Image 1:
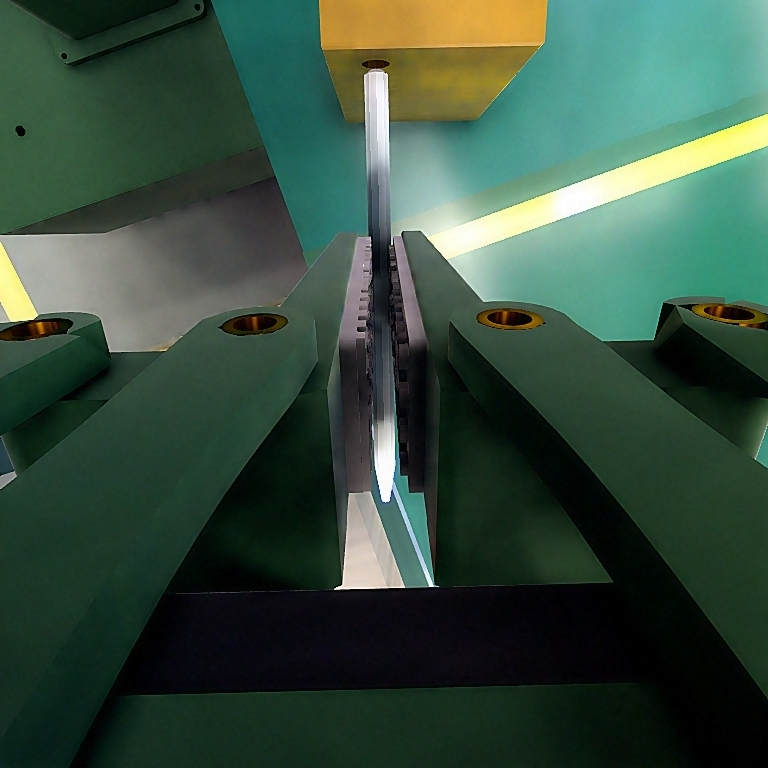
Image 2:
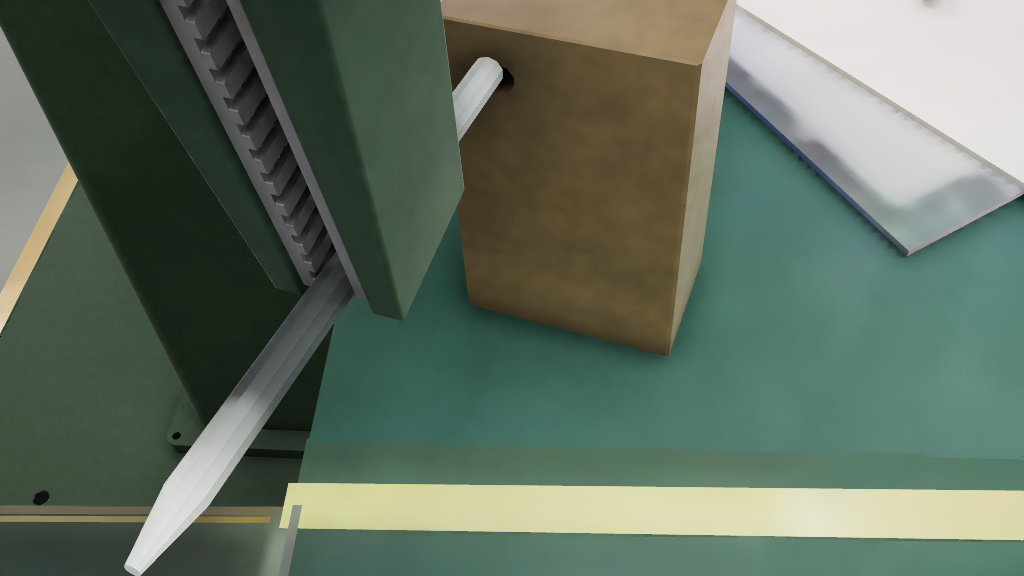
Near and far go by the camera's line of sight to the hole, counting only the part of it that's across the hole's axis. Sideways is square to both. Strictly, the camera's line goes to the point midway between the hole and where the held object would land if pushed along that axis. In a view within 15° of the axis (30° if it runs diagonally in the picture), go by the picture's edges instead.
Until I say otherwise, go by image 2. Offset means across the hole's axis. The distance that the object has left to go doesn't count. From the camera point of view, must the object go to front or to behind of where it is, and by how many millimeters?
To behind, 3.7 mm
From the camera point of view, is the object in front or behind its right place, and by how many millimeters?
In front, 3.7 mm
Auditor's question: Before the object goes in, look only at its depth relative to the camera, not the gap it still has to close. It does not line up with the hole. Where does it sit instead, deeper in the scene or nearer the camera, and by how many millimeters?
Nearer the camera, 3.7 mm
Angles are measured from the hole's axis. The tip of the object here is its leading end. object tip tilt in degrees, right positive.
2
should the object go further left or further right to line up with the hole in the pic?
further right
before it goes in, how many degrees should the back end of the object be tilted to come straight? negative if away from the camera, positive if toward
-5°
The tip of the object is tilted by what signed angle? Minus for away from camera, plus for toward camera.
-5°
